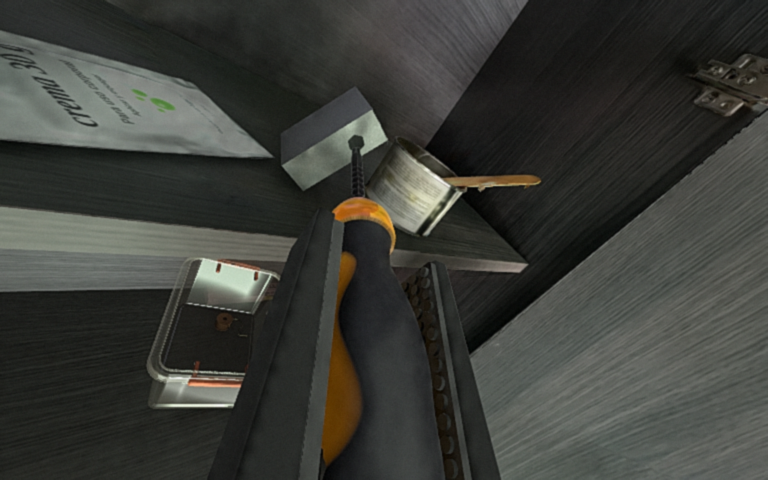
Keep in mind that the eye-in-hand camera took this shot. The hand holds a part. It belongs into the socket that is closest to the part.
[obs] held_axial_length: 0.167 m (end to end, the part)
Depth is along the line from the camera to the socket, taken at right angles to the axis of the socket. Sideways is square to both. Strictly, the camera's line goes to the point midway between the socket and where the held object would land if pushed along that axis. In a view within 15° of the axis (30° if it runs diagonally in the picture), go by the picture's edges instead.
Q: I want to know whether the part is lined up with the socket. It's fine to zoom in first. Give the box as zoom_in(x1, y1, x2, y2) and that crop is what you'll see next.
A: zoom_in(310, 80, 410, 180)
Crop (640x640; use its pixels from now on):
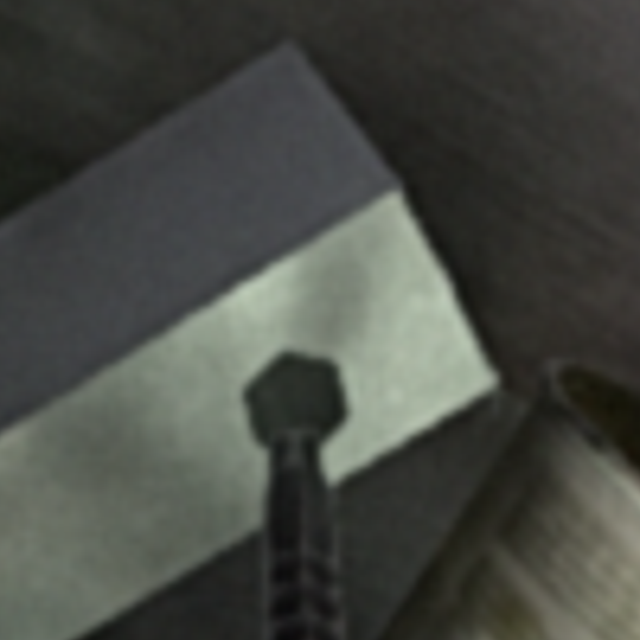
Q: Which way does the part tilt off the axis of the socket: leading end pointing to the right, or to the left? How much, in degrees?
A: right, 10 degrees
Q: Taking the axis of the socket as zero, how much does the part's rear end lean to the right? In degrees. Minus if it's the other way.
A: -10
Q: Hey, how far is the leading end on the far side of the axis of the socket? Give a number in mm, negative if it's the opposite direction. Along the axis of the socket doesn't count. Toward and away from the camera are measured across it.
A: 0
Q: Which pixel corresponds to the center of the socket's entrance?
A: (296, 404)
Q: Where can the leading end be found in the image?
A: (296, 433)
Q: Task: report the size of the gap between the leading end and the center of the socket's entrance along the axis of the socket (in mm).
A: 4 mm
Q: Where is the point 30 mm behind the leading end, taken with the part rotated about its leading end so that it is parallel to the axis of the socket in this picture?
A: (372, 593)
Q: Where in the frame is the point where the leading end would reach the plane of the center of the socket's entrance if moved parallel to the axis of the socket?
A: (286, 413)
